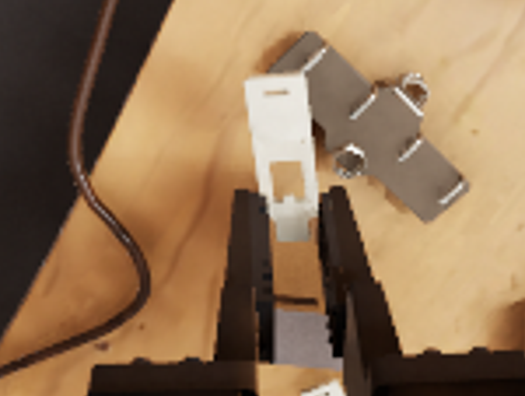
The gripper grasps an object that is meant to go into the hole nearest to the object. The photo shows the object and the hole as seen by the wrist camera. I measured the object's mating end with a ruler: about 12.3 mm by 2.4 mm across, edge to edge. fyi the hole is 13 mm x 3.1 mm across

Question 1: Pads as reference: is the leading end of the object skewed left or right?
right

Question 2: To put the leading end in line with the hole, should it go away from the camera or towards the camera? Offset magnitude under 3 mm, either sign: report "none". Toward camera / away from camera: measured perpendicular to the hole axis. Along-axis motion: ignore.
towards

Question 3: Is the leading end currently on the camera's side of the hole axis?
no

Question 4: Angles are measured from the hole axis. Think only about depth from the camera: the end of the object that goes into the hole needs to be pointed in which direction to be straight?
Toward the camera

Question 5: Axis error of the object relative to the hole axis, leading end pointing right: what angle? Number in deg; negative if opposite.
+13

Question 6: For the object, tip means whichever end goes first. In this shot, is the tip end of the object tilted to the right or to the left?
It's tilted to the right.

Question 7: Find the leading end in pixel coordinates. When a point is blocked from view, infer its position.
(294, 238)

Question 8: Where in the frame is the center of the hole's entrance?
(289, 299)

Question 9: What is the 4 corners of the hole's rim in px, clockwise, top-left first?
(260, 293), (317, 298), (318, 306), (260, 301)

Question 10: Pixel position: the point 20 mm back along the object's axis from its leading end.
(284, 159)

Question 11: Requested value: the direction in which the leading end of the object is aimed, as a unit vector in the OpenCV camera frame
[0.18, 0.82, 0.54]

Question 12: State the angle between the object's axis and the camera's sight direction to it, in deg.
57

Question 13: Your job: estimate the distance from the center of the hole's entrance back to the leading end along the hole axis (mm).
12.7

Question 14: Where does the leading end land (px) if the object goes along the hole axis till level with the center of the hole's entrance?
(286, 285)

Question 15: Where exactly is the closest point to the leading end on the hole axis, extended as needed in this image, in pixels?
(297, 252)

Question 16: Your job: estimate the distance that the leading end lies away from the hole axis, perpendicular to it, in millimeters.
5.5
